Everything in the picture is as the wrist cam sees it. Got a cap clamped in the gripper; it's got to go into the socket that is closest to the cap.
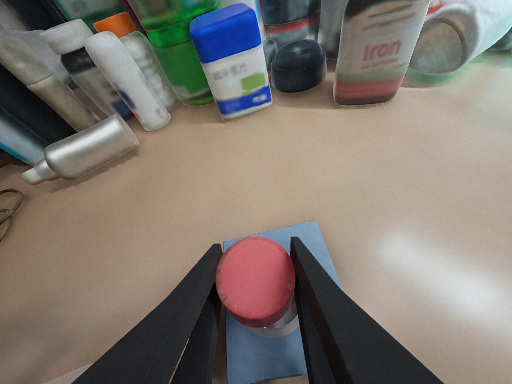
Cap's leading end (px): [257, 284]
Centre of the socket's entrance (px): [270, 288]
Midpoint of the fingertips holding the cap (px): [255, 249]
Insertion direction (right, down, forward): [0.23, 0.59, 0.78]
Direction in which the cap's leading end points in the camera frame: [0.08, 0.66, 0.75]
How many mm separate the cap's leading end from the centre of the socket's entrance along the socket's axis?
Can't tell exactly when looking along the axis: about 8 to 20 mm. A side view would help.
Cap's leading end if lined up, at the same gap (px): [264, 282]
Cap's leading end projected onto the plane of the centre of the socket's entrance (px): [264, 291]
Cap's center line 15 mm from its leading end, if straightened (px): [249, 276]
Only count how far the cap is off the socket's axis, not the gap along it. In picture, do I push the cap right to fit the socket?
Yes
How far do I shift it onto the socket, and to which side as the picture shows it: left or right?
3.2 mm to the right
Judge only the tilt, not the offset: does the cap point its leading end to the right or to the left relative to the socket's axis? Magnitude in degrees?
Left, 9 deg
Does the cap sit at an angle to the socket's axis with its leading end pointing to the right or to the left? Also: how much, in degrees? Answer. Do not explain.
Left, 9 deg
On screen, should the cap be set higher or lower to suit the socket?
higher
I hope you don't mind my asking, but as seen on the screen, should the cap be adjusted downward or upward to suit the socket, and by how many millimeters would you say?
Upward, 1.0 mm
